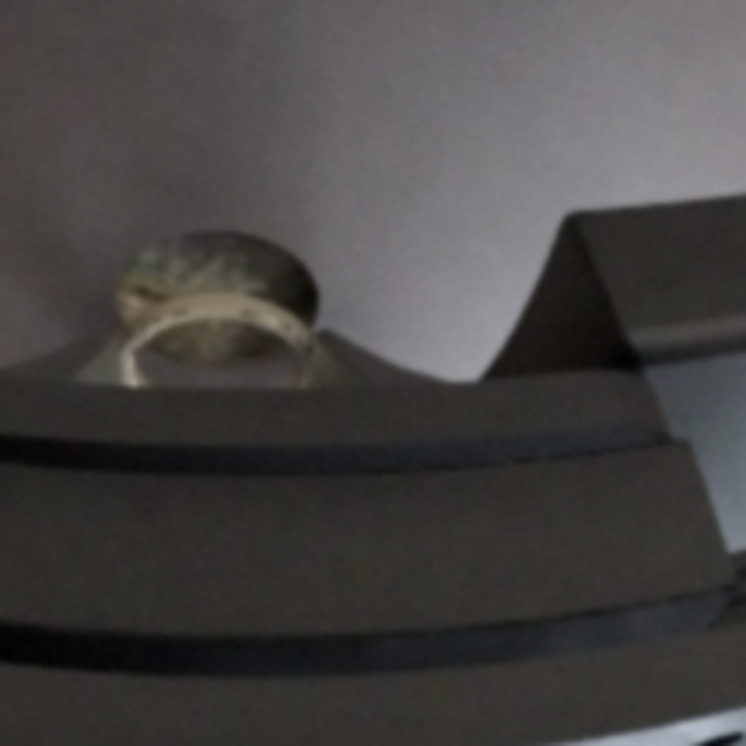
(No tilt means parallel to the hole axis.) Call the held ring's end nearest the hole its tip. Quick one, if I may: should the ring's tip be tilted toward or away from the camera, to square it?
Away
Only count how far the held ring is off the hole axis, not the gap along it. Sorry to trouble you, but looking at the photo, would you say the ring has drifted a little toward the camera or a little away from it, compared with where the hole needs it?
away
